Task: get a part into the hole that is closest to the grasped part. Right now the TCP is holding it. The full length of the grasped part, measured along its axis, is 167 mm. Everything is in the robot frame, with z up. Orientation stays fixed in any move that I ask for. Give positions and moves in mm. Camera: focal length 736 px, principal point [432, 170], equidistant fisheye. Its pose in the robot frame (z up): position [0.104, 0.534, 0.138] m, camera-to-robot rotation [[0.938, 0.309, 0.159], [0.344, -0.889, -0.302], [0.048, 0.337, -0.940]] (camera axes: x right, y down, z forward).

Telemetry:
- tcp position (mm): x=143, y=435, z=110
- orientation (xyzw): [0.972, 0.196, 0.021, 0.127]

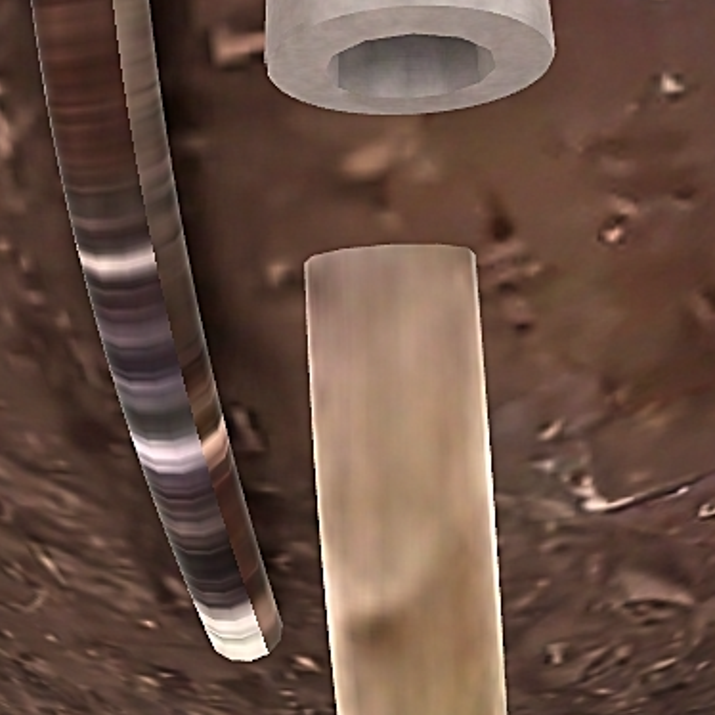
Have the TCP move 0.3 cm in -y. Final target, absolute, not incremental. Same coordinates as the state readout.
x=143, y=432, z=110

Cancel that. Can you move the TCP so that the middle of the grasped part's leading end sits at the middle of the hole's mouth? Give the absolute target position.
x=139, y=453, z=99
